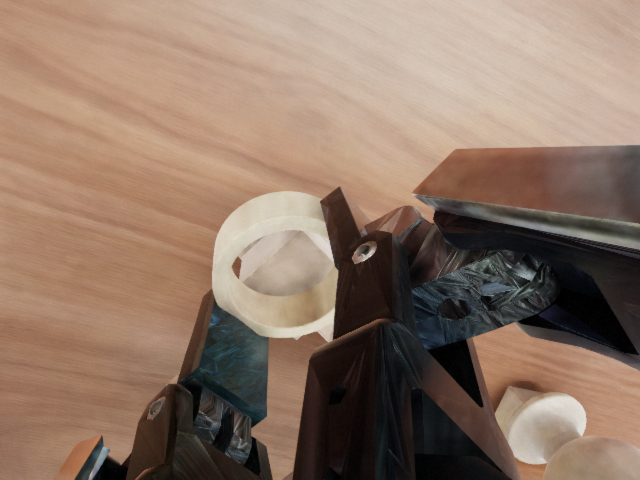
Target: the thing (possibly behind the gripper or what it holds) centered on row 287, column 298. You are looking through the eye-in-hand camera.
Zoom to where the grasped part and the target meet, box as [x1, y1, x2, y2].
[150, 20, 480, 350]
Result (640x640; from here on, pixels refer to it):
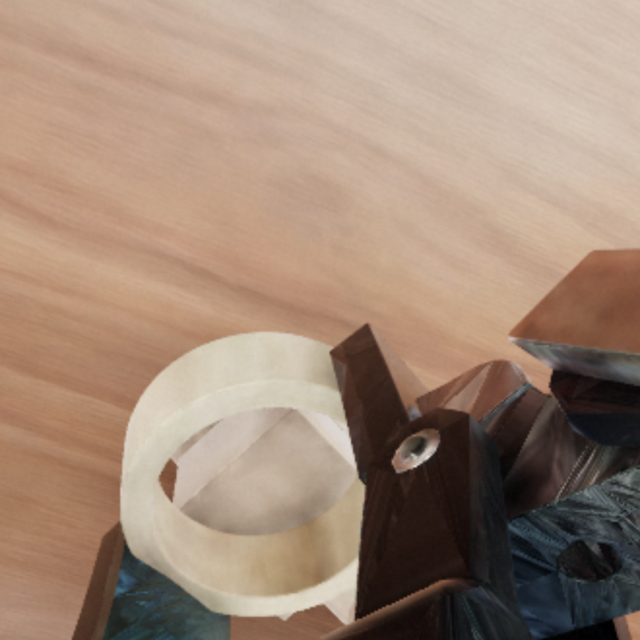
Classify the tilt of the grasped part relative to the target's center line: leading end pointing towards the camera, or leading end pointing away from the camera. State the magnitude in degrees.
14° towards
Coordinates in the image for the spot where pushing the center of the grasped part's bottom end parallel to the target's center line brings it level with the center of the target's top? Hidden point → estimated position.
(257, 434)
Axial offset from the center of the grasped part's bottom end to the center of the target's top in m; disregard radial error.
0.0078 m
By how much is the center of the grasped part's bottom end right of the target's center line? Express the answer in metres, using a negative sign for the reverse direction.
-0.0022
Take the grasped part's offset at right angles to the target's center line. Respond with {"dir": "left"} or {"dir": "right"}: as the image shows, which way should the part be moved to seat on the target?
{"dir": "right"}
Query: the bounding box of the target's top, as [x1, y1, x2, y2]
[167, 404, 404, 623]
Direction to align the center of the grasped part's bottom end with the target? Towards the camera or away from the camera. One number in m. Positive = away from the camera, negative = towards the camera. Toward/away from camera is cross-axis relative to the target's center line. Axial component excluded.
0.0159
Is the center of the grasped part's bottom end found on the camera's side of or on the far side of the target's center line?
camera's side
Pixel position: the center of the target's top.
(288, 518)
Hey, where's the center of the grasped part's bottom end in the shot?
(260, 450)
